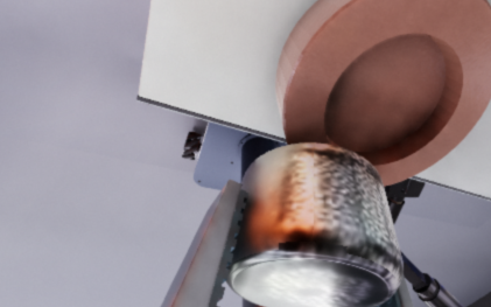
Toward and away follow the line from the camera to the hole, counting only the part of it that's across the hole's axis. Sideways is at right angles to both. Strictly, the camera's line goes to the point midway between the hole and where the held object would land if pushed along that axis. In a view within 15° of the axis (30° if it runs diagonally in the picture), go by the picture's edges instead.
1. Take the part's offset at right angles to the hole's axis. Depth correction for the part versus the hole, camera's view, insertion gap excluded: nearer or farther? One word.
nearer
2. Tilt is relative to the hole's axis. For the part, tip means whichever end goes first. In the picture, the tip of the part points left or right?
right
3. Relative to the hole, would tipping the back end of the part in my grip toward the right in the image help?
Yes
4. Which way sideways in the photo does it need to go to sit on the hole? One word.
right
